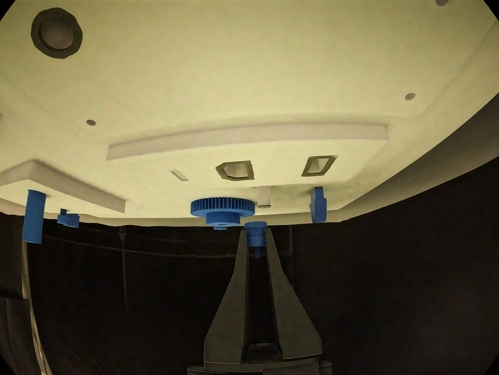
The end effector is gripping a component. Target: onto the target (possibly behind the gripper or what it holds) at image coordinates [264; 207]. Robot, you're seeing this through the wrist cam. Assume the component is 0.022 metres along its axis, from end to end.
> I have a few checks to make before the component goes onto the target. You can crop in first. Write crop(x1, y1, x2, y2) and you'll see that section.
crop(200, 190, 300, 290)
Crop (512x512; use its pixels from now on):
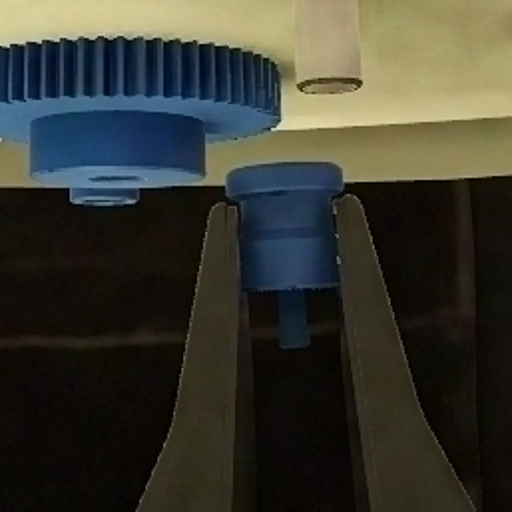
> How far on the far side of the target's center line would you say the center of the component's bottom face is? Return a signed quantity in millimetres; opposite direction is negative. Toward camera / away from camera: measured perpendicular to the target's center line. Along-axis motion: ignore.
+1.9
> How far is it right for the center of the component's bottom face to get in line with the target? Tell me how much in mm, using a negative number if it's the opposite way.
+6.3
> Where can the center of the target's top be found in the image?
[329, 88]
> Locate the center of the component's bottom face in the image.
[283, 169]
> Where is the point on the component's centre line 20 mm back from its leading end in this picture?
[293, 327]
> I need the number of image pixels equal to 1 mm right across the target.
7.9
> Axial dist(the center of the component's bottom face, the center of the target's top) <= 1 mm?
No
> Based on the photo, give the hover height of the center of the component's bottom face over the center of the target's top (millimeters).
9.7 mm
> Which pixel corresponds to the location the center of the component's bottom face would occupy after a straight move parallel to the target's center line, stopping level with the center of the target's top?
[280, 93]
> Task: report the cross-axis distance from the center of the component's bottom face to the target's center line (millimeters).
6.6 mm
